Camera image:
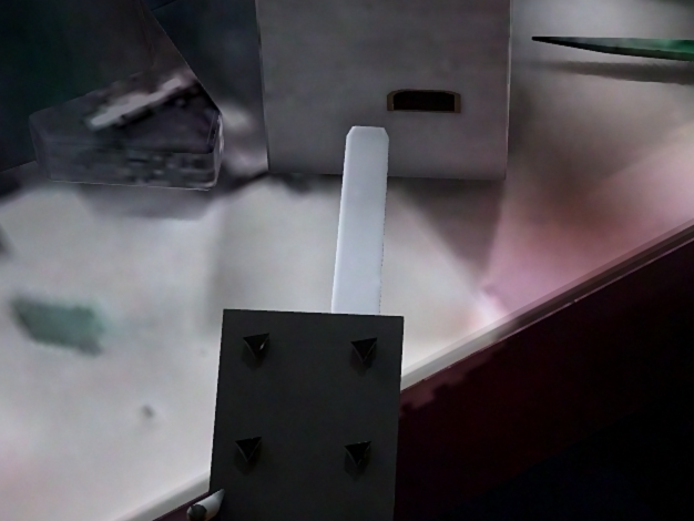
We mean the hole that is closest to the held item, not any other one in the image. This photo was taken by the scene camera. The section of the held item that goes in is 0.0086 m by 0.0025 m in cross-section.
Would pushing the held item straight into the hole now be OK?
No. Tilt the held item's back end 16° toward the camera, pivoting on its leading end. Move the held item 10 mm right and 1 mm away from the camera. Then guide it straight in.
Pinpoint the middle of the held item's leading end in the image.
(368, 128)
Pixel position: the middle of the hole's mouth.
(423, 100)
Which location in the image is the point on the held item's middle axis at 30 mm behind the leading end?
(359, 278)
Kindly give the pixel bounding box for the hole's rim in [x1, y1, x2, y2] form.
[392, 91, 454, 111]
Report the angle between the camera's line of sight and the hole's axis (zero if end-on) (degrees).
51°
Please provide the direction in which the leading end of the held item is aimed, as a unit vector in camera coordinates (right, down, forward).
[0.05, -0.92, 0.38]
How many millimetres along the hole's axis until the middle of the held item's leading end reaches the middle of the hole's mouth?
9 mm
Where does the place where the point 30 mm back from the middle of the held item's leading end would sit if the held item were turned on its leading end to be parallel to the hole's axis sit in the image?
(358, 256)
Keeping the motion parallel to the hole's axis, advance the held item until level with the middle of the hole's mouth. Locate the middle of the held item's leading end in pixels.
(371, 92)
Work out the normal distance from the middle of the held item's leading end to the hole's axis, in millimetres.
10 mm
